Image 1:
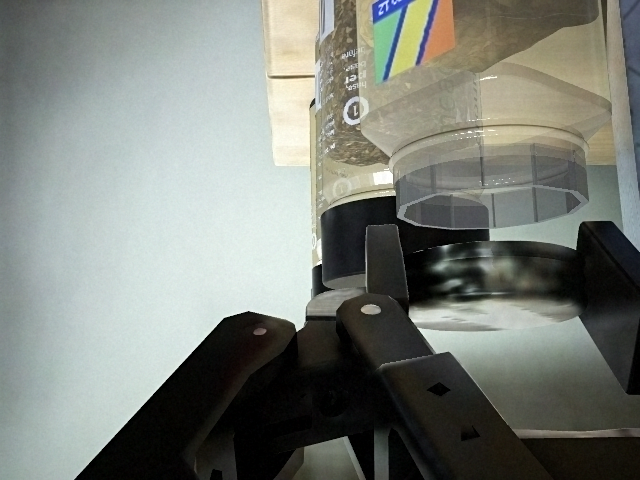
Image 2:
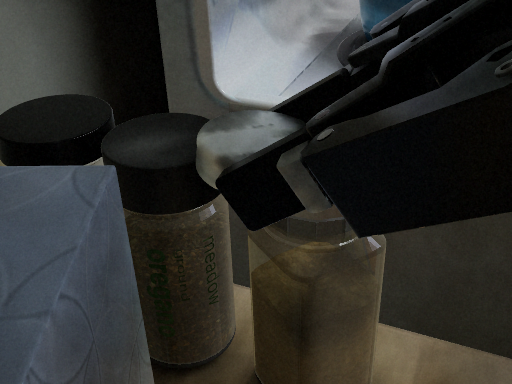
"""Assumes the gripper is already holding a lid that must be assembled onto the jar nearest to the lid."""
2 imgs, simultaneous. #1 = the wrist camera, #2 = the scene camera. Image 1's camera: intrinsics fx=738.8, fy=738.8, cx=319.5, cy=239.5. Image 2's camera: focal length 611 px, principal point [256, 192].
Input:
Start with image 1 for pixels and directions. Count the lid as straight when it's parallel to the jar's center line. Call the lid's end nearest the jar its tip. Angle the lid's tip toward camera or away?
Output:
toward

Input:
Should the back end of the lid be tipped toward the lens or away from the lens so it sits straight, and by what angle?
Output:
Away from the lens, 5°

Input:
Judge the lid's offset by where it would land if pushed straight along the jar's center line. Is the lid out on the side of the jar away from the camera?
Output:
Yes

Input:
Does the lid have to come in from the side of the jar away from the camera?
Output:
Yes

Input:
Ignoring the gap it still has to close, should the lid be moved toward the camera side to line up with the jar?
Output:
Yes

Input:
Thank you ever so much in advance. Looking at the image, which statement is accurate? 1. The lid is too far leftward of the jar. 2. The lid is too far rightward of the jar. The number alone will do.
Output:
1
